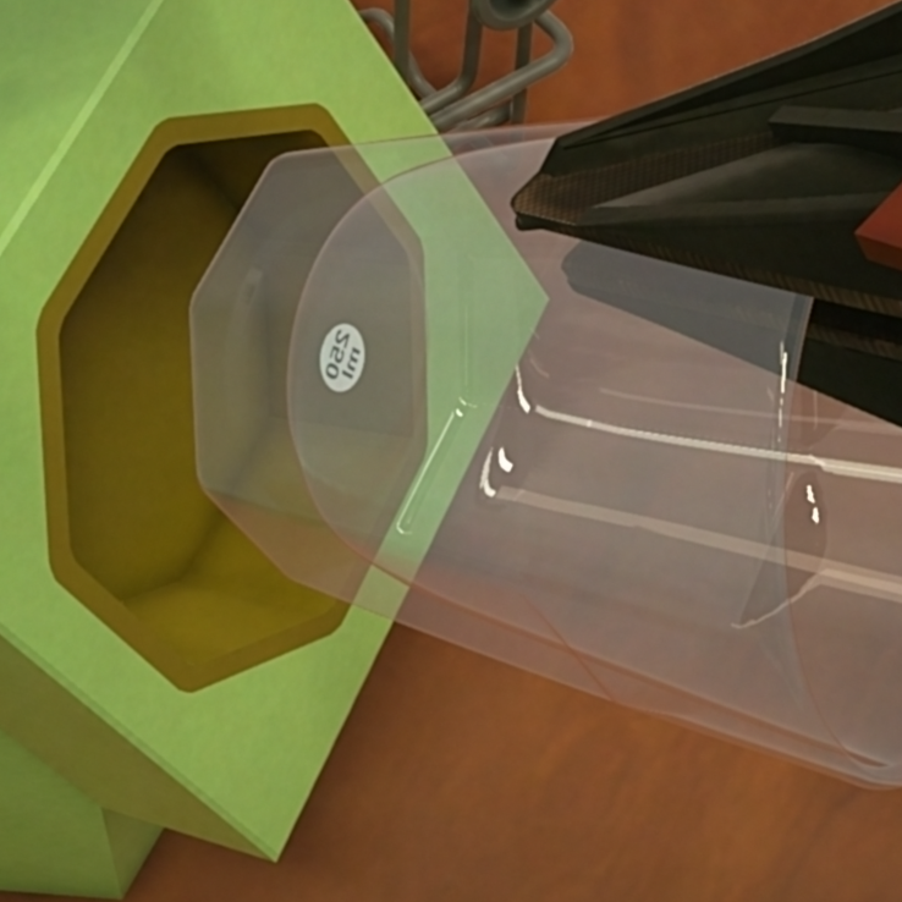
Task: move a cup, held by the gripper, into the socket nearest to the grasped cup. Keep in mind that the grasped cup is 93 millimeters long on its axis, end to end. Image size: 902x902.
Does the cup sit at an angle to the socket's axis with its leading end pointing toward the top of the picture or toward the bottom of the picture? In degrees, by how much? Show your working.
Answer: Leading end at (332, 356)
50 mm back along its center line: (630, 392)
If it were straight, that would be at (631, 394)
The difference has a component of 1.6 px toward the top of the picture
At about 7.77 px/mm, that's 1.6 / 7.77 = 0.2 mm
Its back end leans asin(0.2 / 50) = 0° that way
Answer: 0 deg

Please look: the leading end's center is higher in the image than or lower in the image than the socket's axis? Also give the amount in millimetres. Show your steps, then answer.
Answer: Leading end at (332, 356), socket at (255, 393)
Gap along the axis ≈ 5.0 mm
Pushed straight in, it lands at (305, 353)
Its miss has a component of 46.1 px toward the top of the picture
Scale that way ≈ 7.04 px/mm
Offset = 46.1 / 7.04 = 6.5 mm
Answer: Higher, 6.5 mm

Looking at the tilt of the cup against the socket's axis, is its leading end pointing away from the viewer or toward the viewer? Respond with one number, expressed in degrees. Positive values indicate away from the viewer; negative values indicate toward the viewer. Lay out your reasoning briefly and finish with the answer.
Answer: If it were straight, the cup would be seen about 51° from end-on
It's seen about 50° from end-on
Its back end leans 51 - 50 = 1° toward the viewer, so its leading end points away from the viewer
Answer: 1

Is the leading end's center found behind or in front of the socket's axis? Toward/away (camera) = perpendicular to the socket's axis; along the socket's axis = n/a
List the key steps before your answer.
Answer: Leading end at (332, 356), socket at (255, 393)
Gap along the axis ≈ 5.0 mm
Pushed straight in, it lands at (305, 353)
Its miss has a component of 44.4 px away from the viewer
Scale that way ≈ 4.61 px/mm
Offset = 44.4 / 4.61 = 9.6 mm
Answer: Behind
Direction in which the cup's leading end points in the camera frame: [-0.81, -0.09, 0.58]
